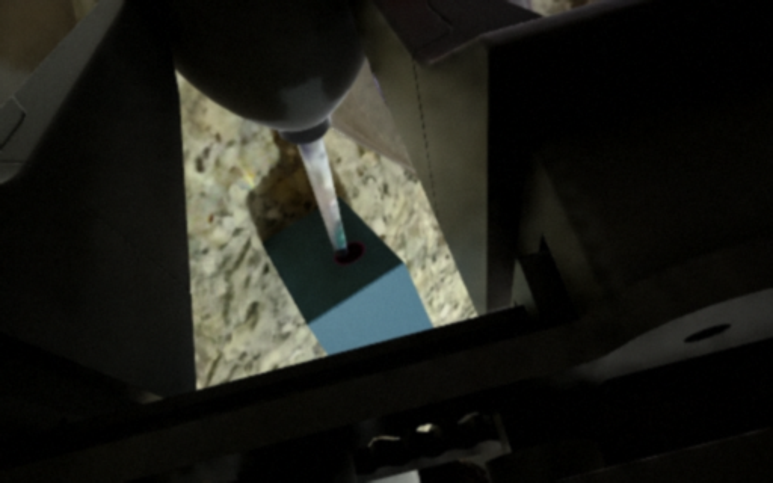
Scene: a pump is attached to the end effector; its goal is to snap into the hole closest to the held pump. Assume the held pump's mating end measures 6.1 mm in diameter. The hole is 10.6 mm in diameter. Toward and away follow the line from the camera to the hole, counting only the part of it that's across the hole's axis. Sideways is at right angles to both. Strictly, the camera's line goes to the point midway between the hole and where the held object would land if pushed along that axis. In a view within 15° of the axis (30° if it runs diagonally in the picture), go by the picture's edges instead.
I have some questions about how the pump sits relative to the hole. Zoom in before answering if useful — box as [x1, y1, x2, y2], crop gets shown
[260, 150, 420, 310]
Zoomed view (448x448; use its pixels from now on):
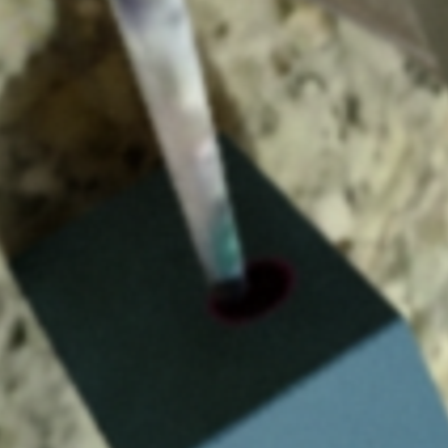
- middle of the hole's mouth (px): (251, 290)
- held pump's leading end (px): (231, 293)
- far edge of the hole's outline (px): (239, 268)
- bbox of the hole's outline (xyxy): [212, 261, 290, 320]
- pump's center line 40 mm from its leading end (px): (160, 58)
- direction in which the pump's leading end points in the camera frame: [0.12, 0.64, 0.75]
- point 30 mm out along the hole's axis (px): (154, 106)
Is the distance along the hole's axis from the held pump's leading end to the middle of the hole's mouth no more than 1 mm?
yes
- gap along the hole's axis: 0.9 mm
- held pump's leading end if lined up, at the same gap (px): (248, 285)
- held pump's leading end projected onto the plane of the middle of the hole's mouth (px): (233, 297)
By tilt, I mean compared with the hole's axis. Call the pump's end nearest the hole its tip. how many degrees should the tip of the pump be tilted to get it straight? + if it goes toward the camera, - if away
+13°
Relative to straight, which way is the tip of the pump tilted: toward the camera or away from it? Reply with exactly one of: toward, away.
away
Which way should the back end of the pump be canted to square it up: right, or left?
It should be canted left.
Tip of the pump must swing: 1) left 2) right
2
